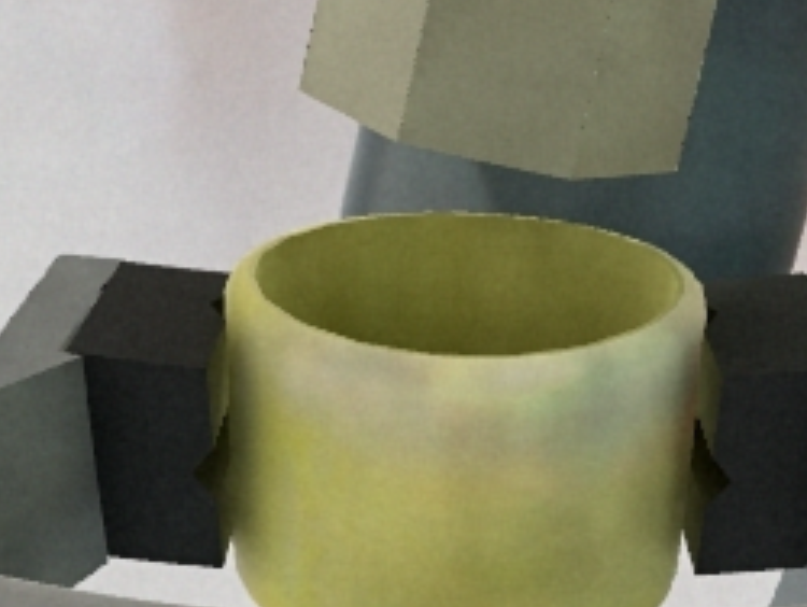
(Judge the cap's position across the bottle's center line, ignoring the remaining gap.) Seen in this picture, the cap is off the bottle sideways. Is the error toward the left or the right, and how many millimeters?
Toward the right, 1 mm
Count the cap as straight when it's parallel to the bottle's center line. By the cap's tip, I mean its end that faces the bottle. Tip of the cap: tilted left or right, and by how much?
Left by 10.5°
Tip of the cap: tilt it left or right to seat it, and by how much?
Right by 10.5°
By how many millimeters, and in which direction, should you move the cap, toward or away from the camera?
4 mm away from the camera
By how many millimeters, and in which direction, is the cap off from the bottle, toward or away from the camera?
4 mm toward the camera
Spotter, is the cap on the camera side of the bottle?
Yes
